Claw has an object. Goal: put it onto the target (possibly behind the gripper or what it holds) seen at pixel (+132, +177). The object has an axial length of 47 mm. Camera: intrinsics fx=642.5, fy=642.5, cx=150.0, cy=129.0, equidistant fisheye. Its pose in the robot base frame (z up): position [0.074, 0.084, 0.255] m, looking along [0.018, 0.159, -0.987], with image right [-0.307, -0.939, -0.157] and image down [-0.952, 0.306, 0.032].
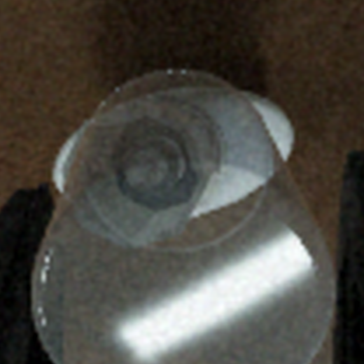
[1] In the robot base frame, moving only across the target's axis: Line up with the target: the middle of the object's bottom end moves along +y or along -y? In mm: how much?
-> +y, 9.0 mm
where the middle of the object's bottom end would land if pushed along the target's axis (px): (181, 161)

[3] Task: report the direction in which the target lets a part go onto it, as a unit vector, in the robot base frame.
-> [0.00, 0.00, -1.00]

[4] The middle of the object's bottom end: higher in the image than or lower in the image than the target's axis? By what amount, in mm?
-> higher, 2.8 mm

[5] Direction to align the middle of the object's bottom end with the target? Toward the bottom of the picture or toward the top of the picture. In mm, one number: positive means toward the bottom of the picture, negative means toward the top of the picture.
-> 2.8

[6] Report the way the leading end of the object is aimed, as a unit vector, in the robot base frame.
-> [0.25, 0.05, -0.97]

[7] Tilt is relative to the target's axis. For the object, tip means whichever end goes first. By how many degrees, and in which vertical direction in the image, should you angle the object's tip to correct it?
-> 13° down

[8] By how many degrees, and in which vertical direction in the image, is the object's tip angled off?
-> 13° up

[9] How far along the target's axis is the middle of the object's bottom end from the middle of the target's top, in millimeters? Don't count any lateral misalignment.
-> Unclear from nearly end-on: roughly 3 to 16 mm. A side view would settle it.
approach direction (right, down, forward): [0.16, -0.03, 0.99]

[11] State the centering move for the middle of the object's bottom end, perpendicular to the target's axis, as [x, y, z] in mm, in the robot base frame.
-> [0.0, 9.0, 0.0]
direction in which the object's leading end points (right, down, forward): [0.02, -0.25, 0.97]

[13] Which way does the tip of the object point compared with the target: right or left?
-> Left

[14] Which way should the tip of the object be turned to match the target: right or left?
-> Right
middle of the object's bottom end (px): (176, 165)
